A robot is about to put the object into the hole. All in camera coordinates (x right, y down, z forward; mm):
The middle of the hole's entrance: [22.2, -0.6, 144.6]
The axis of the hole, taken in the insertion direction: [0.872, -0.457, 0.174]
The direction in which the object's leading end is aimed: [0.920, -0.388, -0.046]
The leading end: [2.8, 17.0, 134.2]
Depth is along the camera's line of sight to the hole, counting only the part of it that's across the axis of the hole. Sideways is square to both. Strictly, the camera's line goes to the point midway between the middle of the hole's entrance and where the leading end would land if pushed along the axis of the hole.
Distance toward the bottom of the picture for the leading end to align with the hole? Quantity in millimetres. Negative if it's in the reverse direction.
-7
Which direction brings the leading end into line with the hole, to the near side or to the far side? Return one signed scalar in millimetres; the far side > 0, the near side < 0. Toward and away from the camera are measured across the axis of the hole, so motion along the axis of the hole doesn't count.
+5
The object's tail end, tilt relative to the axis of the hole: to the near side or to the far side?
far side
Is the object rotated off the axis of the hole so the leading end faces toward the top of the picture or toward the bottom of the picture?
down
